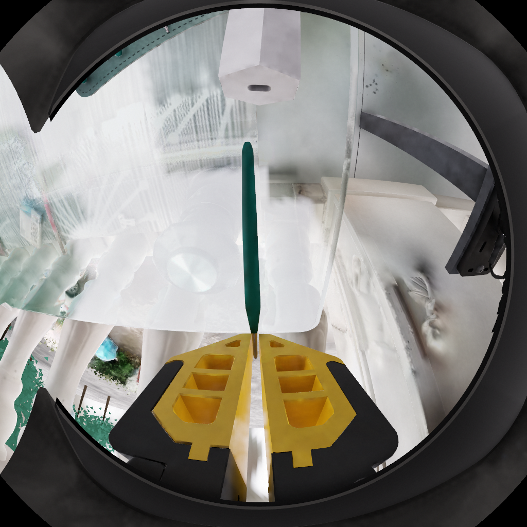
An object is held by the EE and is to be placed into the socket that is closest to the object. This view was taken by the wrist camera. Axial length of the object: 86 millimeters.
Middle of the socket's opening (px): [259, 88]
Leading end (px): [247, 142]
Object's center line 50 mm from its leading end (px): [252, 285]
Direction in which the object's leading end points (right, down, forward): [-0.03, -0.94, -0.33]
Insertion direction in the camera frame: [0.05, -0.97, -0.22]
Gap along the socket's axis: 19 mm
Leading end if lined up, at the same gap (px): [255, 138]
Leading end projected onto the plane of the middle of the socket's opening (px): [250, 94]
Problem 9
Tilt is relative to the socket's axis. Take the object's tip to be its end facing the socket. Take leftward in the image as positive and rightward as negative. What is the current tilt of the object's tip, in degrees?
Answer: 5°
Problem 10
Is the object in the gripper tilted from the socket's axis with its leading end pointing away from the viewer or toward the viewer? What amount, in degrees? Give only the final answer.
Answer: Toward, 6°
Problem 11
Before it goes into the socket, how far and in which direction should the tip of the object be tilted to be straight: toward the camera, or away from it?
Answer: 6° away from the camera
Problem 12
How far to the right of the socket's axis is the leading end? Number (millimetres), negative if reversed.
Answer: -3
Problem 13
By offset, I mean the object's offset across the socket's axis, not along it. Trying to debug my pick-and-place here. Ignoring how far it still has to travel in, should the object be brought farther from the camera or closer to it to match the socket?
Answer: Closer
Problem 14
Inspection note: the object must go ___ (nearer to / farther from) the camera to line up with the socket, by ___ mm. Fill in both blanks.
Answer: Nearer to, 5 mm
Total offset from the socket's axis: 5 mm
